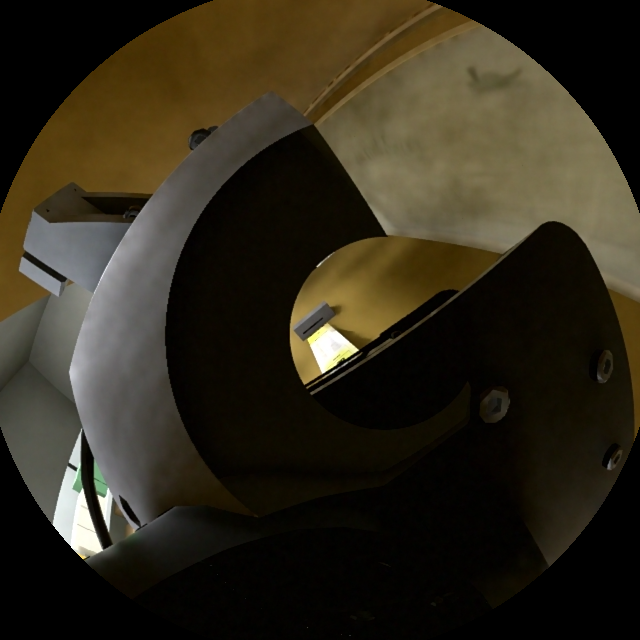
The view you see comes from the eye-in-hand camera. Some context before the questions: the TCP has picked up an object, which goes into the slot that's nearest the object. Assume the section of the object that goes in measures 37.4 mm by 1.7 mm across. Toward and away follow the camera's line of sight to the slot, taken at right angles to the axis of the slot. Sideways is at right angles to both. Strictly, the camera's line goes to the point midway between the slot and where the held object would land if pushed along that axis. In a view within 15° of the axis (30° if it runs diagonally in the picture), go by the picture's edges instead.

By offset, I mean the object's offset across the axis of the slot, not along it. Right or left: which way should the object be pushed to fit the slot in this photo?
It should be pushed to the left.
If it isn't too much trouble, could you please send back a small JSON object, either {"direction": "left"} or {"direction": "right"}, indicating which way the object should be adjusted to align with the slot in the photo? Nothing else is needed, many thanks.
{"direction": "left"}
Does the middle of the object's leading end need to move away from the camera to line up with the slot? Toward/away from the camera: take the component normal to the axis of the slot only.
no
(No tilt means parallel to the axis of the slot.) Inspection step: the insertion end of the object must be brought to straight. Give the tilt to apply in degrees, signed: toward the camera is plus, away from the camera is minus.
5°
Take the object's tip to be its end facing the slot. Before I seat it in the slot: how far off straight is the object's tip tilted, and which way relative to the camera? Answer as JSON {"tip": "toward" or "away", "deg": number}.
{"tip": "away", "deg": 5}
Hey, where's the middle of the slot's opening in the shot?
(313, 325)
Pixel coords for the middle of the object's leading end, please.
(317, 331)
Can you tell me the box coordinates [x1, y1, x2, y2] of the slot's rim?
[302, 316, 323, 334]
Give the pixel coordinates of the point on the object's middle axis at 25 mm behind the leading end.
(320, 334)
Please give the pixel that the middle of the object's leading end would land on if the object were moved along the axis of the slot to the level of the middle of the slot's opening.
(316, 329)
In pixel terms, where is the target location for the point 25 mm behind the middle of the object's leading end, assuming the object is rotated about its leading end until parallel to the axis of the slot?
(319, 336)
